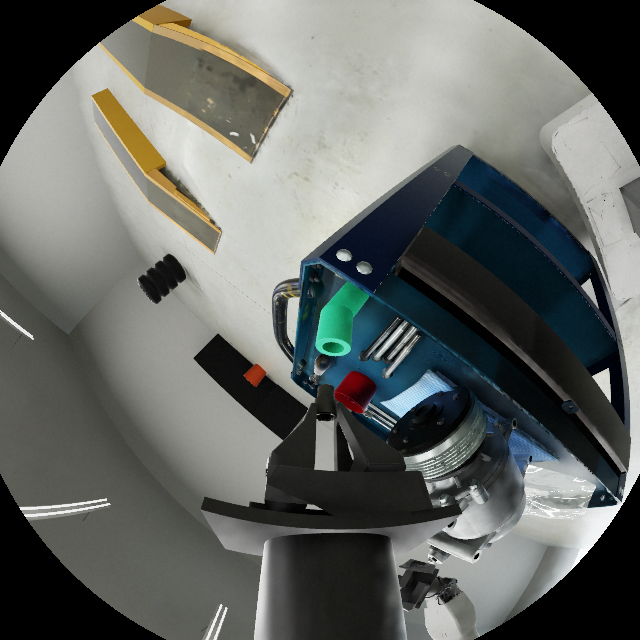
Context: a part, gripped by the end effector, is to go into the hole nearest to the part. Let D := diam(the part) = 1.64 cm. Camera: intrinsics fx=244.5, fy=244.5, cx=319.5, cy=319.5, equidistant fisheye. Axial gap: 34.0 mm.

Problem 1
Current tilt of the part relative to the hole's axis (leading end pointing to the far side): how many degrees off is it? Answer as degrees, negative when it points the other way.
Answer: 12
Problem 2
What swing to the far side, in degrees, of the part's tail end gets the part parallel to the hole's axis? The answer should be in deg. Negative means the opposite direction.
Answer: 12
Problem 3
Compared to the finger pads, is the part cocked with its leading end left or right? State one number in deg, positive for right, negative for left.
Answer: -1
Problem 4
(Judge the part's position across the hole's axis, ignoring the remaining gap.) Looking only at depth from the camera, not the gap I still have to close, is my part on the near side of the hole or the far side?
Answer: It's on the far side.
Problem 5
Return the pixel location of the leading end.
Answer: (326, 387)
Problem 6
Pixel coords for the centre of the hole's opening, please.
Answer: (333, 347)
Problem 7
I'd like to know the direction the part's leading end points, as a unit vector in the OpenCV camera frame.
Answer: [0.04, -0.67, 0.74]
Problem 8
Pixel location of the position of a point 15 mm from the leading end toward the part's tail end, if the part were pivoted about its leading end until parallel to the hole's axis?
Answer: (323, 406)
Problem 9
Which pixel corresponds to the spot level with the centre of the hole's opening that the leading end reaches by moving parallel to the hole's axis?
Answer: (331, 349)
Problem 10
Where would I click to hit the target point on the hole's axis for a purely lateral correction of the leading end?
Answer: (328, 386)
